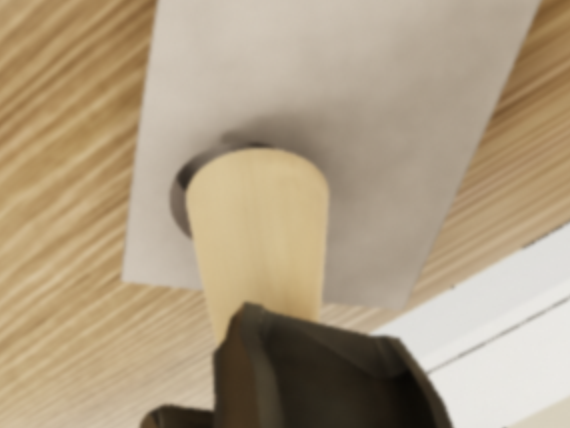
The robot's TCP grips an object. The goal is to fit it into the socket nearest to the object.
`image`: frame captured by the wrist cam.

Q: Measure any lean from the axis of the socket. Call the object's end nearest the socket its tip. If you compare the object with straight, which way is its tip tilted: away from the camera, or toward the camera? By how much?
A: Toward the camera, 9 degrees
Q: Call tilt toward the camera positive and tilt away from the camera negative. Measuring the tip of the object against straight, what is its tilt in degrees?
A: +9°
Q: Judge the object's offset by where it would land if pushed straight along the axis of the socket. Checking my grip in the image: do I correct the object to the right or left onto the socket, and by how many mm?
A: Left, 2.5 mm
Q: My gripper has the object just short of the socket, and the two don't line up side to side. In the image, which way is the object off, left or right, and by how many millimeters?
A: Right, 2.5 mm
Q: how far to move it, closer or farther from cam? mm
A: farther, 4.8 mm
